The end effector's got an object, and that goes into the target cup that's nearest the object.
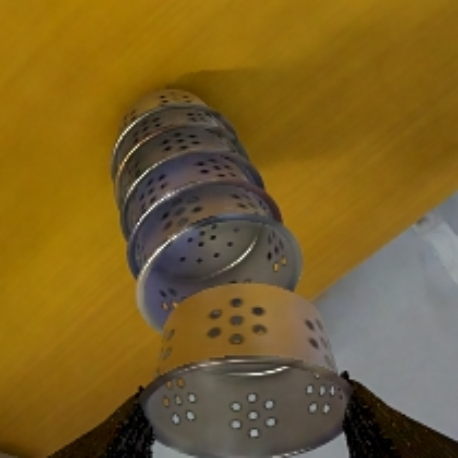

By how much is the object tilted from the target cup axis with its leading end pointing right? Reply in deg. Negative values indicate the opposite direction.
16
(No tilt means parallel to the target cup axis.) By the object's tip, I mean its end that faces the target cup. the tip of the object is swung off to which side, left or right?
right
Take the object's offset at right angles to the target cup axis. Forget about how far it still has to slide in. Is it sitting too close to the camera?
Yes
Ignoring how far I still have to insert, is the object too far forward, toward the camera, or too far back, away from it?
It's too far forward.
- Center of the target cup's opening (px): (222, 284)
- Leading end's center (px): (244, 333)
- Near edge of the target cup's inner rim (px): (200, 228)
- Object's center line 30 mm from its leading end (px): (246, 404)
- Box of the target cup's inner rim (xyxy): [144, 221, 296, 337]
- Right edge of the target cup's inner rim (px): (296, 256)
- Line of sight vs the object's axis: 54°
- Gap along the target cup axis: 36 mm
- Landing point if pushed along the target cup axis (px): (219, 267)
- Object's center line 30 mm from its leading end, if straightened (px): (270, 398)
